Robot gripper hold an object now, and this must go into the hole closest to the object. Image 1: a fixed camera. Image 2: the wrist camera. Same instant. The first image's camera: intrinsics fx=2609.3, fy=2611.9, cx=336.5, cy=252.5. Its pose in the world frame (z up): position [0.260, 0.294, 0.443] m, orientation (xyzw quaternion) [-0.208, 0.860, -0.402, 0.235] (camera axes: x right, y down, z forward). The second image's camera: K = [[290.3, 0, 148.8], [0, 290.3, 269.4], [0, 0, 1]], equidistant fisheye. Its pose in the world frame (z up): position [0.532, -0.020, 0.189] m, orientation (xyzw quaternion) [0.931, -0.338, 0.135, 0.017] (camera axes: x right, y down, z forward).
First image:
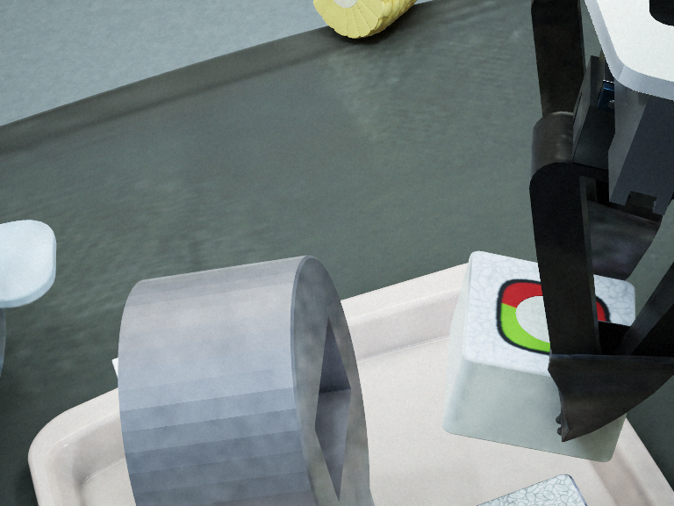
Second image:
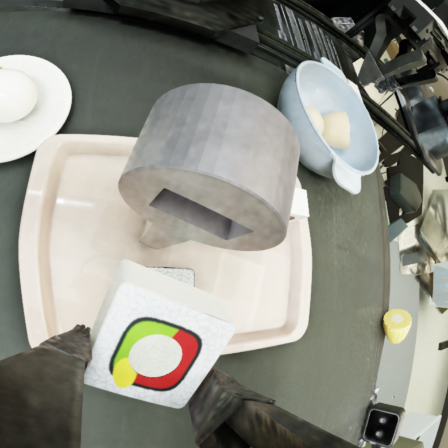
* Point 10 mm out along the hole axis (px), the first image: (377, 402)
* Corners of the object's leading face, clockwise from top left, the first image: (469, 248), (462, 357), (441, 432), (449, 322)
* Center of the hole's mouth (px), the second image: (199, 217)
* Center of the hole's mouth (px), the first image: (333, 408)
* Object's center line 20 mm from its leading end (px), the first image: (546, 357)
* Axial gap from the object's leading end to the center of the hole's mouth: 32 mm
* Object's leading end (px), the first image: (455, 339)

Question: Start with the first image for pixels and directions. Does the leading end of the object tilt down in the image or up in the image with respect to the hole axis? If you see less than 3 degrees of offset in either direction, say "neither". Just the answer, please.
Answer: Up
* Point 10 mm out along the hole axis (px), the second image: (192, 240)
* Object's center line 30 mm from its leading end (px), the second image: (139, 363)
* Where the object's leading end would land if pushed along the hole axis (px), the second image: (208, 197)

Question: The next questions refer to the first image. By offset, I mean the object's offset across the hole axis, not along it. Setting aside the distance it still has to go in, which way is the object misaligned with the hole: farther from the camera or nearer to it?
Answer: Nearer

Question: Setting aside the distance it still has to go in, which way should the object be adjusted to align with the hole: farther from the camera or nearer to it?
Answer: Farther
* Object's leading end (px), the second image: (178, 289)
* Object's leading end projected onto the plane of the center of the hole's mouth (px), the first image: (310, 359)

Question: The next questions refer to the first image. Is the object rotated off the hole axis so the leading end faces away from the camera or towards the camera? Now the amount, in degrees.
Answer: Towards, 16 degrees

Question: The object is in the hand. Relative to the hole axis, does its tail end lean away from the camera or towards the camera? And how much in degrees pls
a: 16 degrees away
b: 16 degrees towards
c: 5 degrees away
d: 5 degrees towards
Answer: a
